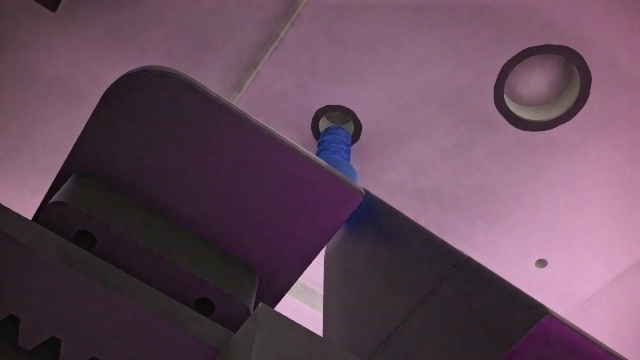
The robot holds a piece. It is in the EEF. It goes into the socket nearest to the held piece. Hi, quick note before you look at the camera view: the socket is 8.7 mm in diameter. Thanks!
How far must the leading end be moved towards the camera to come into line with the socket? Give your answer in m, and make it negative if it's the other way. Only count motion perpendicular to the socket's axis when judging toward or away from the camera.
0.0030
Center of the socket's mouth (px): (336, 127)
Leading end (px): (334, 140)
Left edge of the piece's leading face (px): (318, 137)
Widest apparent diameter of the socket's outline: 35 px
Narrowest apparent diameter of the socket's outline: 31 px
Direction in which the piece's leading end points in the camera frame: [0.07, -0.51, 0.86]
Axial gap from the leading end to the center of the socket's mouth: 0.0011 m
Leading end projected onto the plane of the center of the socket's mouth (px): (335, 138)
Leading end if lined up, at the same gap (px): (335, 129)
